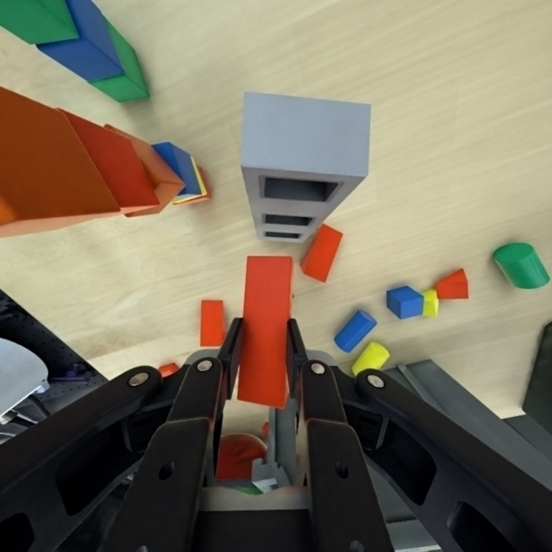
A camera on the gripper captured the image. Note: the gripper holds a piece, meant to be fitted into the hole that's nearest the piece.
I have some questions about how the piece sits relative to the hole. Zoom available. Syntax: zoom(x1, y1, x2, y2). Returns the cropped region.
zoom(160, 150, 430, 420)
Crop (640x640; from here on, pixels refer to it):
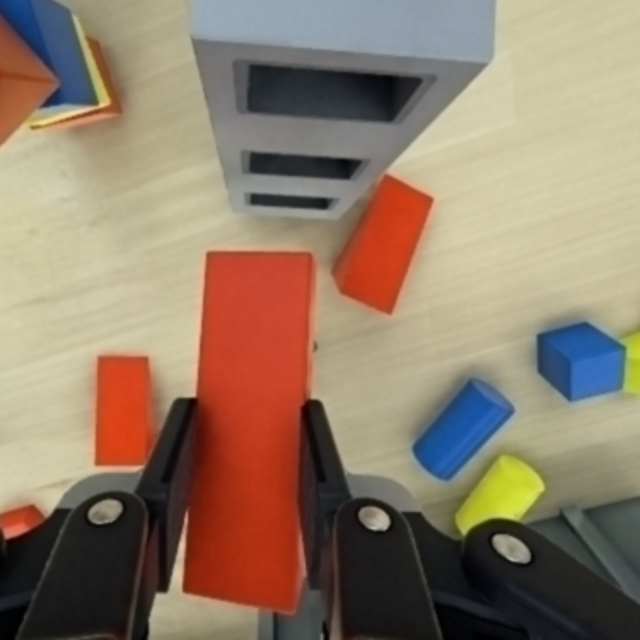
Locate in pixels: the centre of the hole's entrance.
(302, 167)
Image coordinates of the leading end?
(263, 256)
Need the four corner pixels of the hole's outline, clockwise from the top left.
(248, 152), (363, 160), (349, 179), (249, 173)
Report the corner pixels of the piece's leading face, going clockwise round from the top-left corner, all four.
(205, 250), (311, 251), (317, 262), (222, 260)
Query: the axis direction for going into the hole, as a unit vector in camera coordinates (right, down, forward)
[0.05, -1.00, 0.02]
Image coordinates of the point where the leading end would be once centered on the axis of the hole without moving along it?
(298, 259)
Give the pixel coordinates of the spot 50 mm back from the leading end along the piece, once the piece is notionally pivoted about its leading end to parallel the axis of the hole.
(254, 433)
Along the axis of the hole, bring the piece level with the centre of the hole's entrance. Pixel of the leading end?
(268, 161)
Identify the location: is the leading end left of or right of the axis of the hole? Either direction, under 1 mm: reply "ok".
Left
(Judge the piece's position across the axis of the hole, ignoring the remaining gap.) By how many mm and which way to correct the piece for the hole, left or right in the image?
10.1 mm right
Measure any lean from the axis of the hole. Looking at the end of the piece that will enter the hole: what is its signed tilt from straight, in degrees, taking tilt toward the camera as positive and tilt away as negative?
-4°
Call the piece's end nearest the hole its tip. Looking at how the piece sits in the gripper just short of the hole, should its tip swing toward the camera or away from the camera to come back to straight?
Its tip should swing 4° toward the camera.
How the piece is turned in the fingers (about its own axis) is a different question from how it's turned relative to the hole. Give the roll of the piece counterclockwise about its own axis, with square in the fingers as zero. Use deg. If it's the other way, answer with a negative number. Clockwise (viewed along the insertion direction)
15
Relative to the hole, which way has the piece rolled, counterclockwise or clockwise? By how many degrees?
Counterclockwise, 15 degrees
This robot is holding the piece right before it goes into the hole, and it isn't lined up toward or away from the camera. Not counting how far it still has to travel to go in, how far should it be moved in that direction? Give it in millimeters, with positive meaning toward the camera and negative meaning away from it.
-3.2 mm
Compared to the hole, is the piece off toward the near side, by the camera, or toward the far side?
Toward the near side, 3.2 mm.
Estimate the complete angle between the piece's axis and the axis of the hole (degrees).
4 degrees
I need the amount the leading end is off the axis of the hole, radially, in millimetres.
10.6 mm
